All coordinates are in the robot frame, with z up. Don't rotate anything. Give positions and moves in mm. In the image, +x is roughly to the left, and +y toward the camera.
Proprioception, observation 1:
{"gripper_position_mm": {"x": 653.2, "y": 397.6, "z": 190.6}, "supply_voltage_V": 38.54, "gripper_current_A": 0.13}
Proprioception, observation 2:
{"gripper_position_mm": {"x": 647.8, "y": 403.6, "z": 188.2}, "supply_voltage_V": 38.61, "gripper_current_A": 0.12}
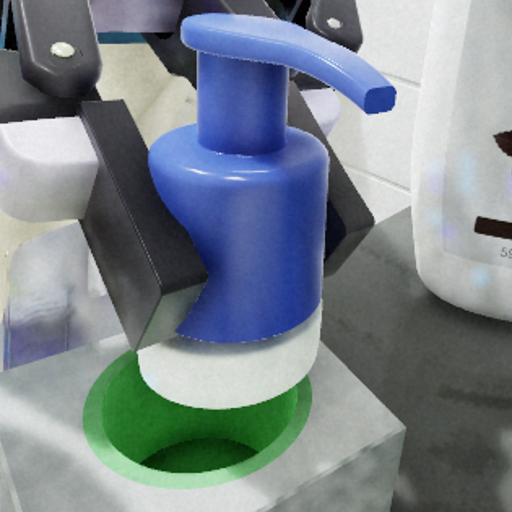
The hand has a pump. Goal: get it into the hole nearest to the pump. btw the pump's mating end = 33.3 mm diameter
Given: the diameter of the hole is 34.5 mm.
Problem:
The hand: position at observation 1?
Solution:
{"x": 653.2, "y": 397.6, "z": 190.6}
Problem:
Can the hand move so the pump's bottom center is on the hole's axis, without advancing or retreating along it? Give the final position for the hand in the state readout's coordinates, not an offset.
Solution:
{"x": 651.6, "y": 409.0, "z": 188.2}
